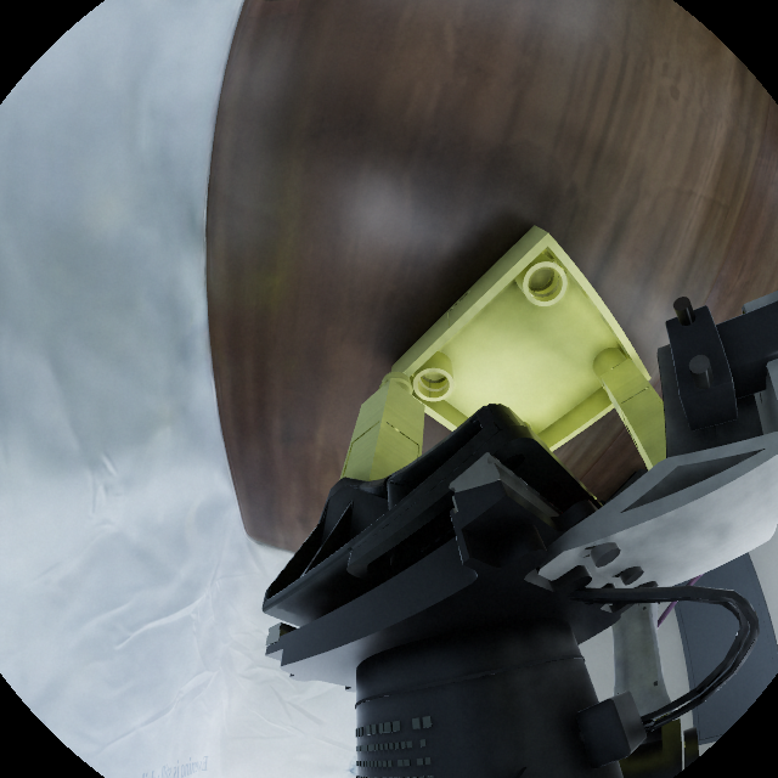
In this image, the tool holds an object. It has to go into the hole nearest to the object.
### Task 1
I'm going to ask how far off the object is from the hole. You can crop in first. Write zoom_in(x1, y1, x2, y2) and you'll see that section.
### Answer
zoom_in(300, 320, 500, 520)
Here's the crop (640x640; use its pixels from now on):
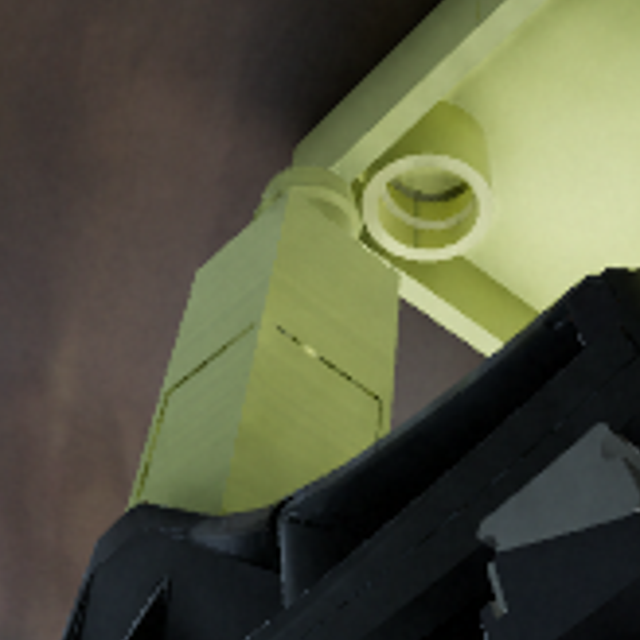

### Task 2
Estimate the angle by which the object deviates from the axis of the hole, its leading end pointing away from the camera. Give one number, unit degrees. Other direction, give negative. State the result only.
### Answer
0

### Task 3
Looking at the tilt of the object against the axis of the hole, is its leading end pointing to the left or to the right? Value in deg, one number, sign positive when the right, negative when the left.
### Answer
+1

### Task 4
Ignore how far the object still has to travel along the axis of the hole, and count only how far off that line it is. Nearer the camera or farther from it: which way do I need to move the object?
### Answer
Farther from it.
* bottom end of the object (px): (310, 201)
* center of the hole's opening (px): (427, 209)
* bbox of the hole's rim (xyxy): [376, 167, 479, 249]
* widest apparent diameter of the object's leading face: 93 px
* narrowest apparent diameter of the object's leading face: 73 px
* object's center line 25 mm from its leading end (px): (296, 271)
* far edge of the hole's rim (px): (423, 250)
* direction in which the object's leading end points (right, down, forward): [0.13, -0.59, 0.80]
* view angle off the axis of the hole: 36 degrees
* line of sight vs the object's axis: 36 degrees
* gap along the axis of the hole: 15.6 mm
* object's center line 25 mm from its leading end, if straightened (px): (299, 272)
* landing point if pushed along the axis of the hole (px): (315, 163)
